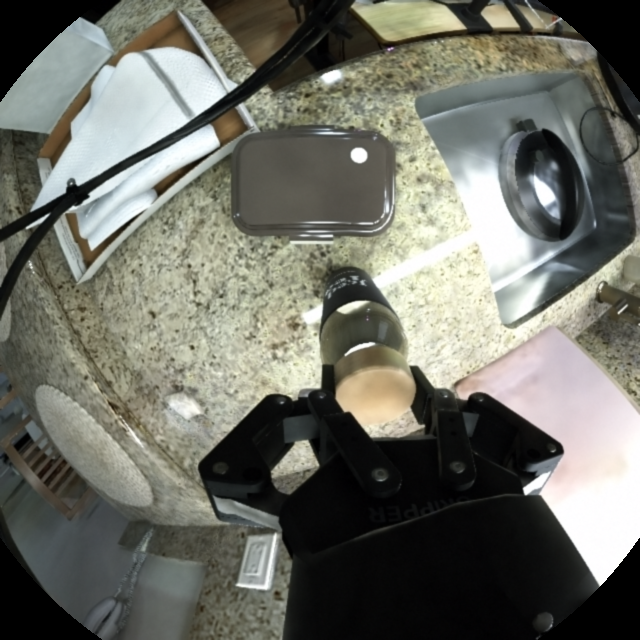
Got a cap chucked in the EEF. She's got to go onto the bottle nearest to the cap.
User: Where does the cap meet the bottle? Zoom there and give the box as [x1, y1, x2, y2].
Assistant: [320, 330, 440, 450]
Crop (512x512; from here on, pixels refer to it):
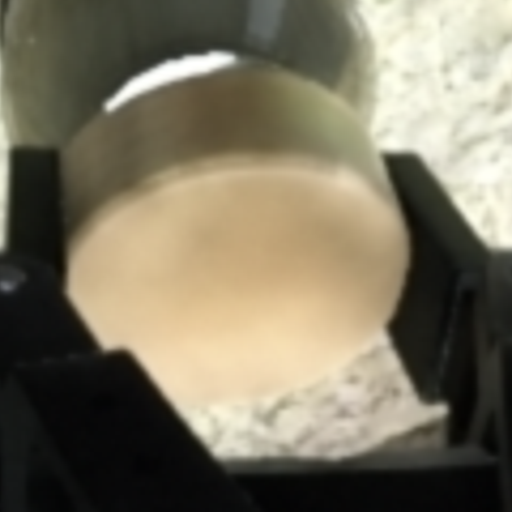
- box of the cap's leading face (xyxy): [47, 61, 378, 311]
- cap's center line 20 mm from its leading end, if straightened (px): [233, 277]
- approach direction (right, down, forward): [0.04, -0.35, 0.94]
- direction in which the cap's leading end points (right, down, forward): [0.03, -0.49, 0.87]
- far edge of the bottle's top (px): [235, 282]
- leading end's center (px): [215, 197]
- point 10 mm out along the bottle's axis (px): [219, 213]
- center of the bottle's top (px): [211, 177]
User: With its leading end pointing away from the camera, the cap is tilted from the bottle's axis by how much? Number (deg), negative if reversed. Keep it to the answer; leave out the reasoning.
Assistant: -9.1
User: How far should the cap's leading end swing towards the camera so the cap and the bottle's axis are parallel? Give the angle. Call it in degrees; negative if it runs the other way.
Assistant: -9.1
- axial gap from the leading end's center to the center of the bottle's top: 4.9 mm
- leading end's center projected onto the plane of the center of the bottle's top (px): [211, 180]
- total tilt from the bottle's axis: 9.2°
